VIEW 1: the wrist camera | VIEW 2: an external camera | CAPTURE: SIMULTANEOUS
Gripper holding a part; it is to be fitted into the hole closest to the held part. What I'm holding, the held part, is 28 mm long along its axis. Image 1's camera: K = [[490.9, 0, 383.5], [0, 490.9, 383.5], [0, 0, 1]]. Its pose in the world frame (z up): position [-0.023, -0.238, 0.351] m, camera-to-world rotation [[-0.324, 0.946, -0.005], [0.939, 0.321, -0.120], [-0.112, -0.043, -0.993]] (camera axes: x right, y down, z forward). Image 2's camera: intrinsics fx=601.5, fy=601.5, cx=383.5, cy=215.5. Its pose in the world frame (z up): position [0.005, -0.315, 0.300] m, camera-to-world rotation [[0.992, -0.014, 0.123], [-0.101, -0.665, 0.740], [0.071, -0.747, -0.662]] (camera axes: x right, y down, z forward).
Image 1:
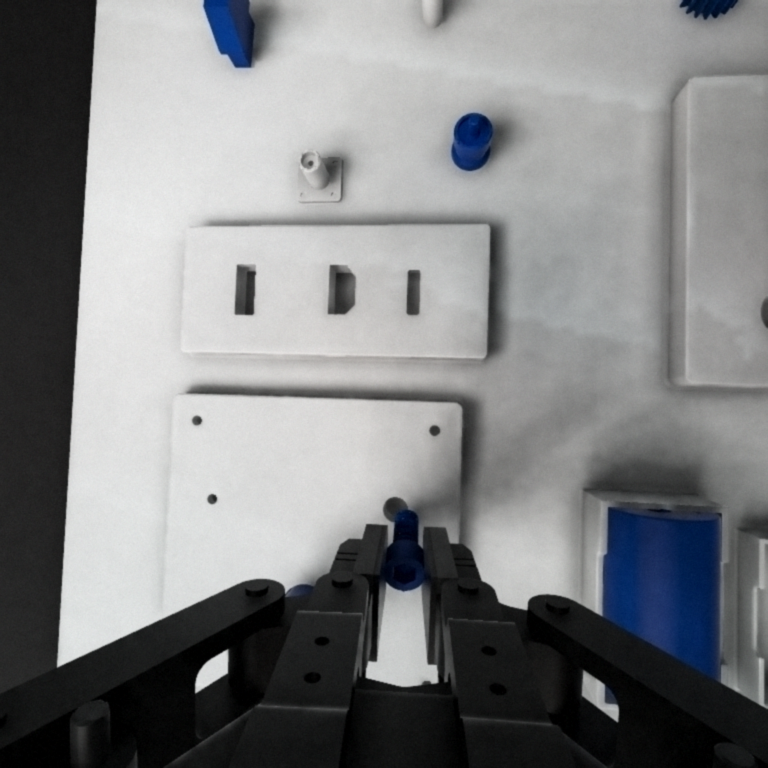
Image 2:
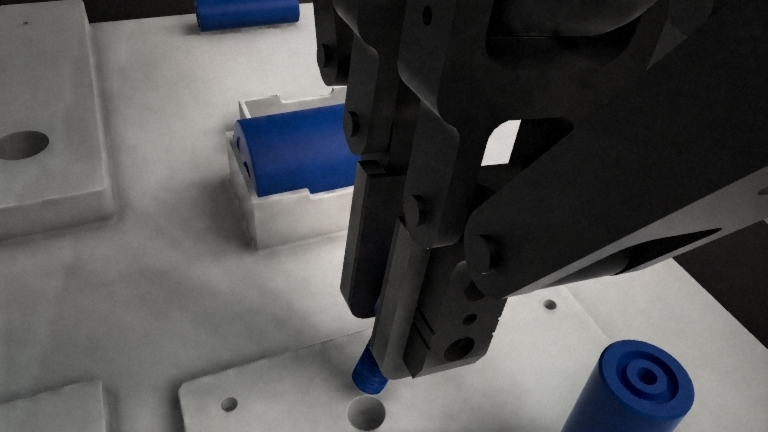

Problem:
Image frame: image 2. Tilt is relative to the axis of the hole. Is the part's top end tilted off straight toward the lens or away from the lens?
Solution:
Away from the lens, 12.3 degrees.
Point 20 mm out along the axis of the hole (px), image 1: (390, 522)
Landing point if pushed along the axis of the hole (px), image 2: (366, 394)
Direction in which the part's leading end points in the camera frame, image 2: [-0.38, 0.80, 0.46]
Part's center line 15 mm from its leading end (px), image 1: (405, 546)
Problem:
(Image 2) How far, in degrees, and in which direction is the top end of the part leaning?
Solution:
17.6° to the right
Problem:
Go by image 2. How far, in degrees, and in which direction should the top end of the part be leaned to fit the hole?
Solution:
17.6° to the left
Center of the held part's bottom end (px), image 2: (367, 381)
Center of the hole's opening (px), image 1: (395, 509)
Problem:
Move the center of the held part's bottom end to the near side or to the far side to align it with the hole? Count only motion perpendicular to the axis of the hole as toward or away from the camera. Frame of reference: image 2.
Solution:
Near side
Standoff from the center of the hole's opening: 5.5 mm
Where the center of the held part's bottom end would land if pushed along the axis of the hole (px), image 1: (407, 515)
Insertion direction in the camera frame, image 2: [-0.07, 0.75, 0.66]
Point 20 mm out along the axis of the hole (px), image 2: (370, 362)
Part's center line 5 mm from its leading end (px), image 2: (375, 366)
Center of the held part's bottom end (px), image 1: (406, 518)
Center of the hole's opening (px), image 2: (366, 412)
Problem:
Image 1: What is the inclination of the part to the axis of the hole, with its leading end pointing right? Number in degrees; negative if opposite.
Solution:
-2.0
